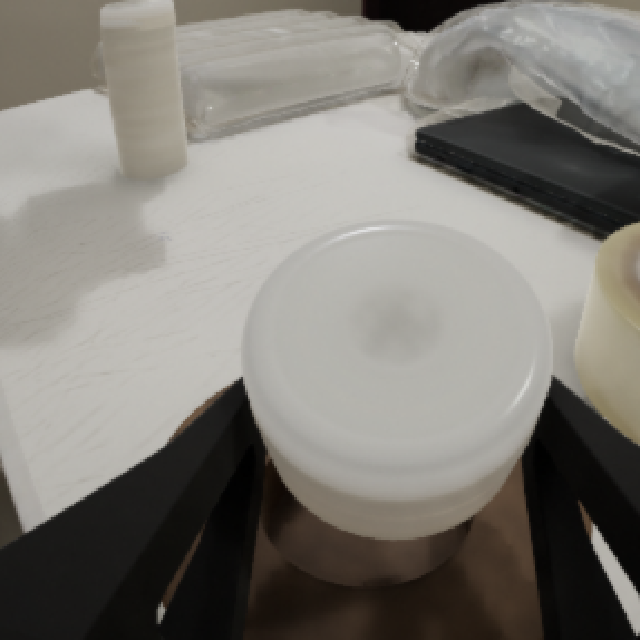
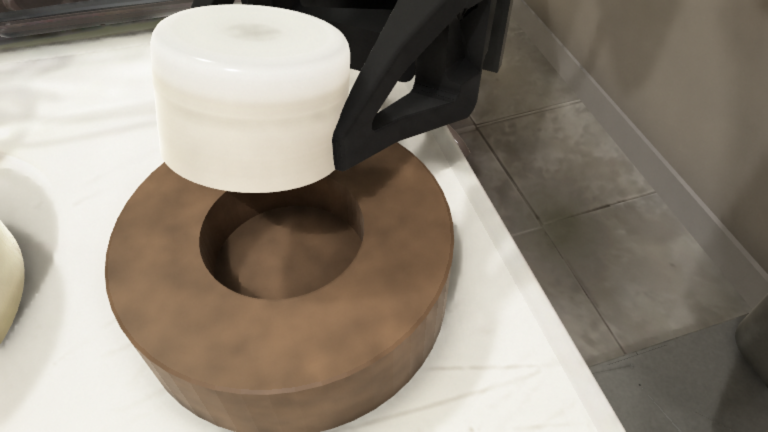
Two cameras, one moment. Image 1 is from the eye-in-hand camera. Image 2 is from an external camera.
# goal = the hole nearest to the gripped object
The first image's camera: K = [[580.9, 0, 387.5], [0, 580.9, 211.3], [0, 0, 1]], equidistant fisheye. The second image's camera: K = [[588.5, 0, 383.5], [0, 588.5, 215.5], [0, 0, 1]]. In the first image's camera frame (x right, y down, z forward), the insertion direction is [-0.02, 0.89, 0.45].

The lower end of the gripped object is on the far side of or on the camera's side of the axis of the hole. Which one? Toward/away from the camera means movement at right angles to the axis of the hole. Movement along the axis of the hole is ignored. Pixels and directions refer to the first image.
camera's side
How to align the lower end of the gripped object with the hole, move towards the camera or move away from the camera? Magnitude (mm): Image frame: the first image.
3.9 mm away
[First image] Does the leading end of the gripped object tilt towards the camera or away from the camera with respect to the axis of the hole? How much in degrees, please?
18° away
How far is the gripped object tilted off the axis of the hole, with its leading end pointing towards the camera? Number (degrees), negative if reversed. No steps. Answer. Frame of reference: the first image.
-18
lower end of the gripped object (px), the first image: (394, 416)
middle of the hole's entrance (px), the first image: (366, 492)
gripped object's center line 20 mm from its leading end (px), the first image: (396, 370)
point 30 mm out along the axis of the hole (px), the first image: (365, 413)
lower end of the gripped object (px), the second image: (254, 144)
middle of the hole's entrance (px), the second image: (282, 228)
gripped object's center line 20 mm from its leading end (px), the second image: (254, 81)
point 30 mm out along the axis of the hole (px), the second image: (268, 166)
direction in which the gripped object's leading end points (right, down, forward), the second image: [-0.12, 0.82, 0.56]
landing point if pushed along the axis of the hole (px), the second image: (272, 215)
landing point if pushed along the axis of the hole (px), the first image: (391, 504)
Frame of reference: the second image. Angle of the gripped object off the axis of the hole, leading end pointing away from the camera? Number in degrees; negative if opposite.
-14
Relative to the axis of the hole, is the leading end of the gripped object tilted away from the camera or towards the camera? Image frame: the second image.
towards
